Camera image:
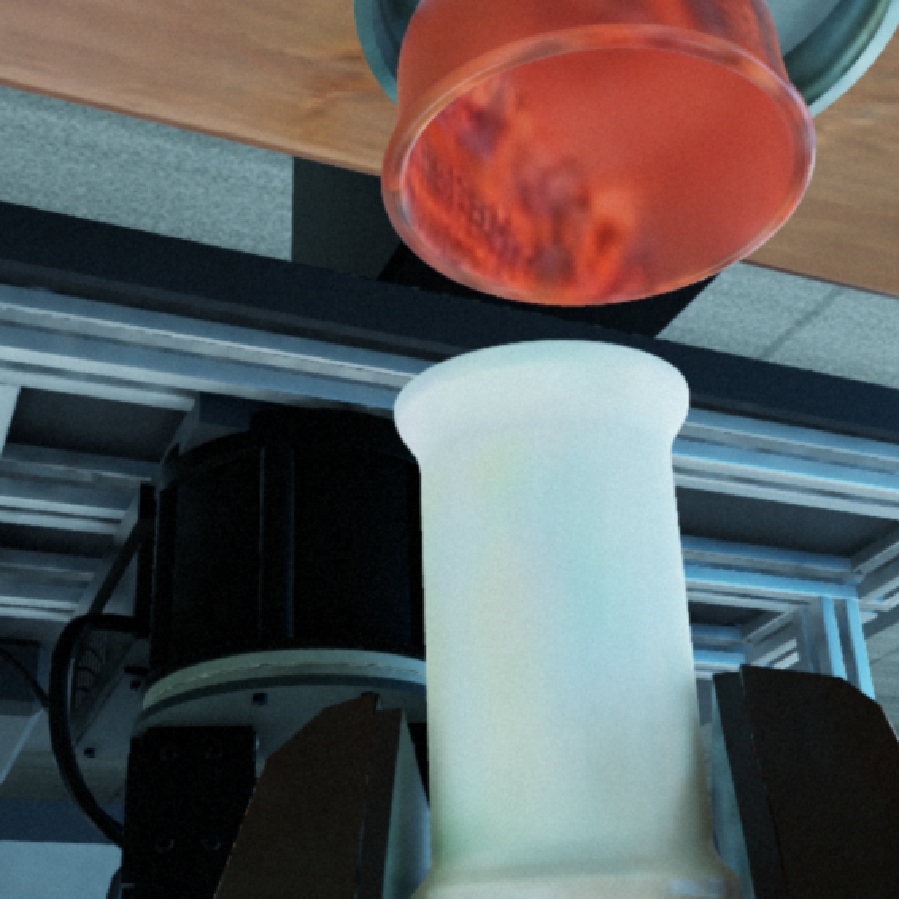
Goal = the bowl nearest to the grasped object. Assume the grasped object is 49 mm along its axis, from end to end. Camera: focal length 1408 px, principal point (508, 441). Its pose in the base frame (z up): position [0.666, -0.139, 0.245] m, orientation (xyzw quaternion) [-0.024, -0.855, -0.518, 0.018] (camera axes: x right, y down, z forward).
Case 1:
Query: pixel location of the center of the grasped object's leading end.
(541, 402)

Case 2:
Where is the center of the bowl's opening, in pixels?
(598, 190)

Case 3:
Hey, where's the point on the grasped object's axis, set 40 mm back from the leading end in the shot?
(569, 812)

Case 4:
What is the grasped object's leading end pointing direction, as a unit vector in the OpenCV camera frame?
[-0.05, -0.93, 0.37]

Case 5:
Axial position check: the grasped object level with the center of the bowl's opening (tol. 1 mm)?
No

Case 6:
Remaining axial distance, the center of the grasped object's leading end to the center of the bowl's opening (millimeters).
26 mm

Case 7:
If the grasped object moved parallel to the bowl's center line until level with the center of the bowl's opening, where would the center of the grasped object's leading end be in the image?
(525, 192)

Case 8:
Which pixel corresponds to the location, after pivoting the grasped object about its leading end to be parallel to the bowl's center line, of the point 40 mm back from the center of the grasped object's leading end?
(571, 803)

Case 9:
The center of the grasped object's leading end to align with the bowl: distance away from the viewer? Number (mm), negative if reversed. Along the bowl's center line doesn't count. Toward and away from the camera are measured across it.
+1

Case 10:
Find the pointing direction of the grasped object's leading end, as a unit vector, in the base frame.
[0.00, -0.11, -0.99]

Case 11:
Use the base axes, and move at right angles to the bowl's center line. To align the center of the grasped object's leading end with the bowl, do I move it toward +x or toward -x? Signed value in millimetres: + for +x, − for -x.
-8

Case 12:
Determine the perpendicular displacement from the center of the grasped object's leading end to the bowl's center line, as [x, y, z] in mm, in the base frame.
[-8.0, 0.3, 0.0]

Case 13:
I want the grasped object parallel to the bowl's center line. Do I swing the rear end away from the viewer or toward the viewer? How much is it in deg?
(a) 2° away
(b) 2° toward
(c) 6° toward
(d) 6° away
c

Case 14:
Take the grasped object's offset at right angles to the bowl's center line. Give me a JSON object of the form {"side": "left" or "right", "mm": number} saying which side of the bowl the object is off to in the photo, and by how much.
{"side": "left", "mm": 8}
